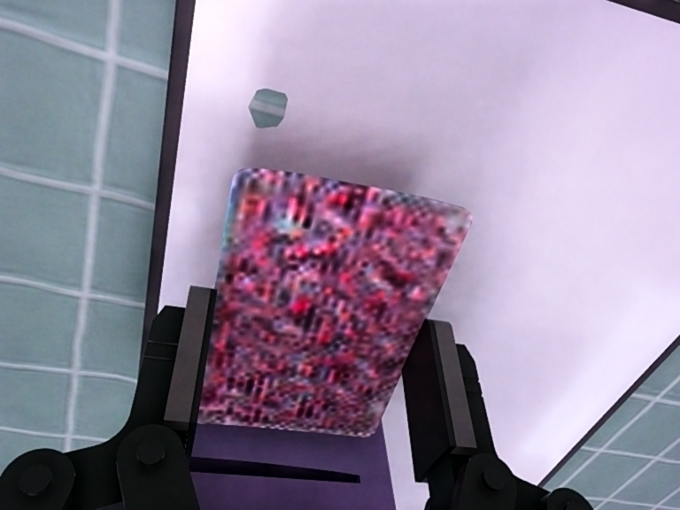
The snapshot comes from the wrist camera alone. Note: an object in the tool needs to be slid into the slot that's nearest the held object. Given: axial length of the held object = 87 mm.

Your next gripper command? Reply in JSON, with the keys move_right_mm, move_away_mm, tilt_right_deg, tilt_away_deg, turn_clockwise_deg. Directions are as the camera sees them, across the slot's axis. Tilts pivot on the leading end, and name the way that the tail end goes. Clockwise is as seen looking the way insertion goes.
{"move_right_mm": 0.0, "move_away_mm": -3.2, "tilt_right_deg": 2, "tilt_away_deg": -4, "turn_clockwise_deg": 0}
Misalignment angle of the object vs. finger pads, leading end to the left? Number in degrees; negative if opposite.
0
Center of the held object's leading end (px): [285, 429]
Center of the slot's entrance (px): [271, 469]
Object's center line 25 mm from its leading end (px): [302, 373]
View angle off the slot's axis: 32°
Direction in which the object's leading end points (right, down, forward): [-0.25, 0.81, 0.54]
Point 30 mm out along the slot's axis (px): [290, 415]
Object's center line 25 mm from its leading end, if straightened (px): [303, 378]
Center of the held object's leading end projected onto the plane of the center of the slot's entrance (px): [274, 461]
